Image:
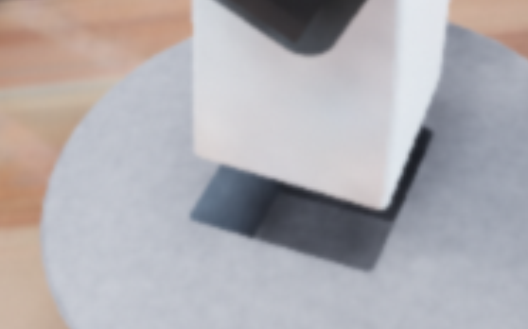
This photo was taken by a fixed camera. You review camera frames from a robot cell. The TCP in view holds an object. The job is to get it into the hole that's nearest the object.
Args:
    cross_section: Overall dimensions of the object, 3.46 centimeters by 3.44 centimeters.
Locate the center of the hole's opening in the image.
[313, 173]

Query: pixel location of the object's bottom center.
[320, 115]

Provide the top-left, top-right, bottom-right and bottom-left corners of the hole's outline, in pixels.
[265, 92], [435, 129], [373, 273], [186, 218]

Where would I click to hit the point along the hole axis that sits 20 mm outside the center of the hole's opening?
[307, 88]

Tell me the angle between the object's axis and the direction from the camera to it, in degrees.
45°

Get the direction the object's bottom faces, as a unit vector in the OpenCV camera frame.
[0.03, 0.53, 0.85]

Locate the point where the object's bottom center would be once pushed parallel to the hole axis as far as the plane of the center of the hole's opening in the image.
[322, 153]

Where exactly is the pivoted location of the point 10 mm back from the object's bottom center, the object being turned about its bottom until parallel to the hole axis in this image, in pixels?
[318, 69]

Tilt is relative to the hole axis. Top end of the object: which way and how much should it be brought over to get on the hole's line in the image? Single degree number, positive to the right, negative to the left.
-5°

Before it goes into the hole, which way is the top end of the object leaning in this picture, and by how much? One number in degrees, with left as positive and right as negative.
-5°

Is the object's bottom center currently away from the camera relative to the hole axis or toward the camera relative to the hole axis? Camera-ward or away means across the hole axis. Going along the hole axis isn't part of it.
away

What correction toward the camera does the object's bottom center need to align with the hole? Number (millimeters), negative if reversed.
+5.0

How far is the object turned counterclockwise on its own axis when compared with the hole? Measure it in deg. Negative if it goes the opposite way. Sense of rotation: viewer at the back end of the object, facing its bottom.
+2

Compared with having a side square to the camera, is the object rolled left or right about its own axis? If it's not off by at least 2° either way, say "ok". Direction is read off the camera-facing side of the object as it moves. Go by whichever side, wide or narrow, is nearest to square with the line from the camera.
left

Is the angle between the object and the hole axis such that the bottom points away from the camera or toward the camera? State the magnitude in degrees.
away, 3°
